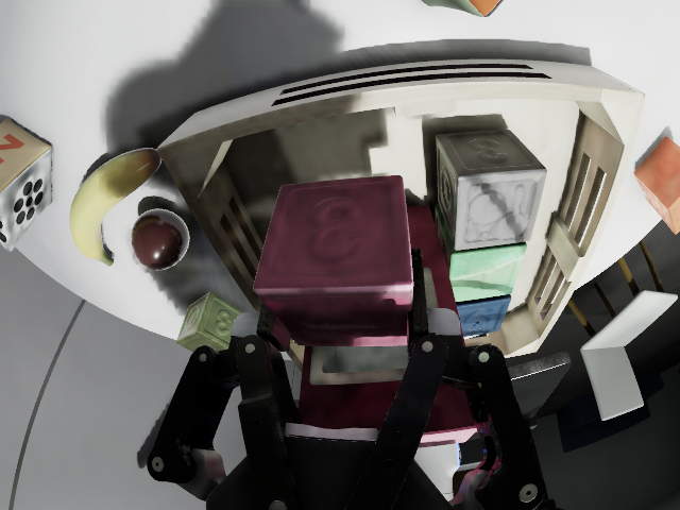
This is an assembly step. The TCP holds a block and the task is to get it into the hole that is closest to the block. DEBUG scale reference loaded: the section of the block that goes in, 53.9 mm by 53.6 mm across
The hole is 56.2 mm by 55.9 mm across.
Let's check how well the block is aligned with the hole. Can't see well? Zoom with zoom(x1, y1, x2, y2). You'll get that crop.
zoom(270, 70, 590, 390)
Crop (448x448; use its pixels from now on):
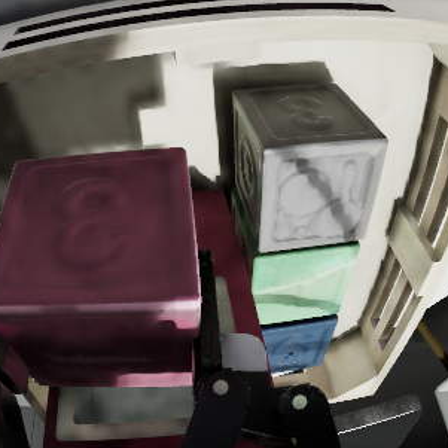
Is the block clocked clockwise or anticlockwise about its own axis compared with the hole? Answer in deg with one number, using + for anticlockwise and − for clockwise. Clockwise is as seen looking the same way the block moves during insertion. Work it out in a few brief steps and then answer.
Across its leading end, its midline runs from (47, 320) to (192, 316)
Matched to the hole, that would run from (47, 323) to (191, 312)
So it's rolled about 3° clockwise
=> -3
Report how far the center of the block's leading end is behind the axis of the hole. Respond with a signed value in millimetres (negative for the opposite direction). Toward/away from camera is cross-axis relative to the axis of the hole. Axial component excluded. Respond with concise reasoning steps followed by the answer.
Leading end at (118, 318), hole at (149, 352)
Gap along the axis ≈ 16.1 mm
Pushed straight in, it lands at (125, 342)
Its miss has a component of 15.4 px away from the viewer
Scale that way ≈ 2.16 px/mm
Offset = 15.4 / 2.16 = 7.1 mm
=> 7.1
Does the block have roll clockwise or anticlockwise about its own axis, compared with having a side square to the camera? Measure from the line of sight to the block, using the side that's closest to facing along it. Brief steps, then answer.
Across its leading end, its midline runs from (47, 320) to (192, 316)
Square to the camera, that would run from (47, 337) to (188, 299)
So it's rolled about 16° clockwise
=> clockwise
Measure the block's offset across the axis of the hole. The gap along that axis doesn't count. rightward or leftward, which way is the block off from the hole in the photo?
leftward
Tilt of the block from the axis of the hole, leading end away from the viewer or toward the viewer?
away
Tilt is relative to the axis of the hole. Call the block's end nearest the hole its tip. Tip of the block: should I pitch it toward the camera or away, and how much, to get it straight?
Toward, 8°
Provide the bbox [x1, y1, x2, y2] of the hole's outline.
[73, 288, 232, 424]
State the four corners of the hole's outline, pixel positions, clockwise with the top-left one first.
(81, 302), (212, 288), (232, 412), (73, 424)
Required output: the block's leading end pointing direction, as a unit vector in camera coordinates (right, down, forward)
[0.17, 0.59, 0.79]
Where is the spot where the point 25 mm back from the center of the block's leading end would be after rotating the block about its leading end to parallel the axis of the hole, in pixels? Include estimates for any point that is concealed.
(105, 272)
